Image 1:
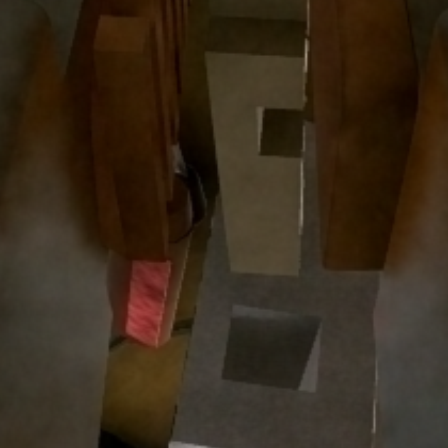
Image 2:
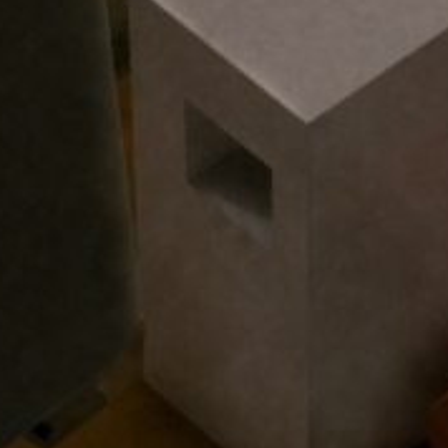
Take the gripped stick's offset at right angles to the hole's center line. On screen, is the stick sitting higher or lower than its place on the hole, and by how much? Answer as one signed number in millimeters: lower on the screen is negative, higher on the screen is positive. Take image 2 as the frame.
-6.2 mm
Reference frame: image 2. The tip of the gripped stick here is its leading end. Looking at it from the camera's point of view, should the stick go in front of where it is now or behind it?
front
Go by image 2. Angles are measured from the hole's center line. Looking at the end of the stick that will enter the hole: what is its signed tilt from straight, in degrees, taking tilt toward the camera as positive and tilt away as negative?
-10.8°
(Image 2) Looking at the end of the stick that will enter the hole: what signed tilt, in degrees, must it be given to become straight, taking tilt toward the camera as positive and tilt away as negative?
10.8°
